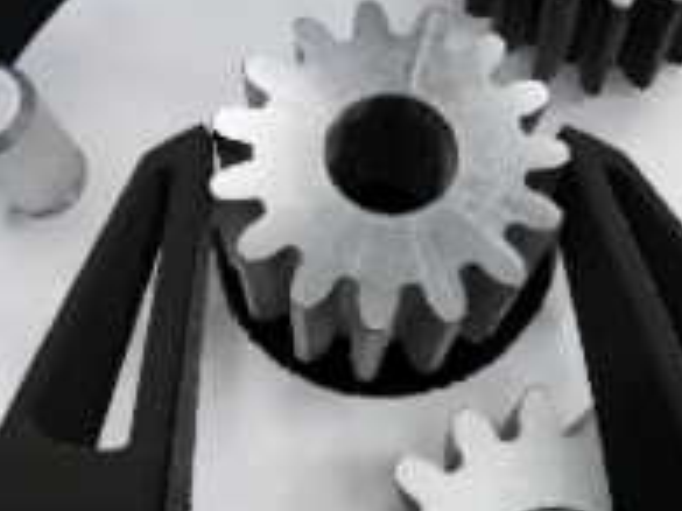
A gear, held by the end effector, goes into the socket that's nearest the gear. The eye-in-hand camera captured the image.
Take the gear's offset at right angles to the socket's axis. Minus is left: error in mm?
-0.9 mm
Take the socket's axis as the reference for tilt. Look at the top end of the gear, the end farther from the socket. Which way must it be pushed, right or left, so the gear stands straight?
Left
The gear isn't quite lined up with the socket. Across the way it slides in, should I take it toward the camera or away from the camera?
away
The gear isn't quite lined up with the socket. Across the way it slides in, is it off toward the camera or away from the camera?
toward
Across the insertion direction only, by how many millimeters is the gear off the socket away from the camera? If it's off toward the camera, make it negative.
-2.3 mm
